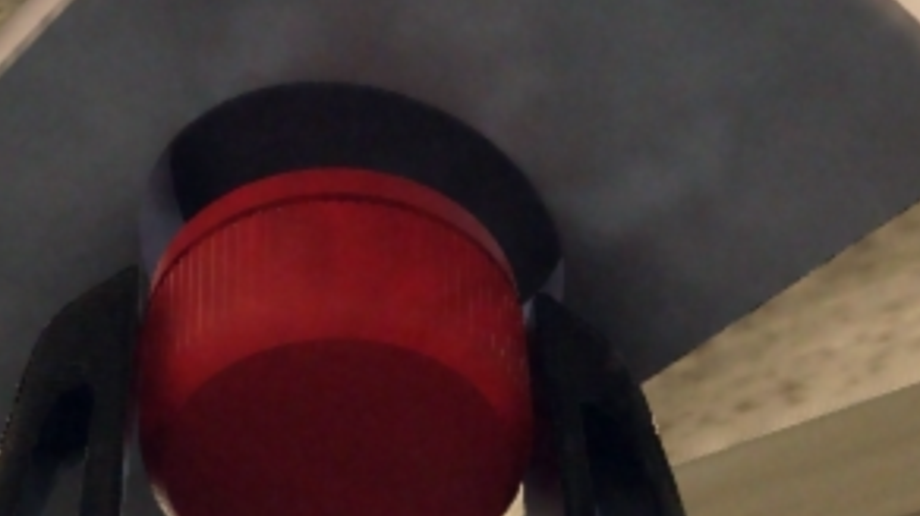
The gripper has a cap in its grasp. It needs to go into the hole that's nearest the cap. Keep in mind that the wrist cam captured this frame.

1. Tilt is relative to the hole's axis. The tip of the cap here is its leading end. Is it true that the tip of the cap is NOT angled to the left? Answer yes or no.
no
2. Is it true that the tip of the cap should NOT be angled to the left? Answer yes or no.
yes
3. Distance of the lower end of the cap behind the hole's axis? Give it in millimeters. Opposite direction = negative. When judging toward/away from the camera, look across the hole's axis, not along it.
1.8
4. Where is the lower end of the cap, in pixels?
[333, 316]
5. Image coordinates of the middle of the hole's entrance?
[346, 262]
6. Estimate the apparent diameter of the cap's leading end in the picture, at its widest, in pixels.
372 px
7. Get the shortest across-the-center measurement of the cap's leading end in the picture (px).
282 px
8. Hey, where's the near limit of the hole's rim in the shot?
[395, 92]
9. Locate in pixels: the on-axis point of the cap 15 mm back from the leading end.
[336, 449]
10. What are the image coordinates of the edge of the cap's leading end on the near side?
[373, 170]
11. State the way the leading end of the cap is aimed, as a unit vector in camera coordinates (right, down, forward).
[0.01, -0.52, 0.85]
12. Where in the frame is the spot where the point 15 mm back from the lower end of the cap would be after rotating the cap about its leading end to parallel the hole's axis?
[296, 446]
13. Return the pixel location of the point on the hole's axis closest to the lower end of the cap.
[335, 300]
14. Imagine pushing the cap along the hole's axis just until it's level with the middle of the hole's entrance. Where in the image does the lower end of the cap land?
[343, 278]
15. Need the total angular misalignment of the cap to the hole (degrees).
12°
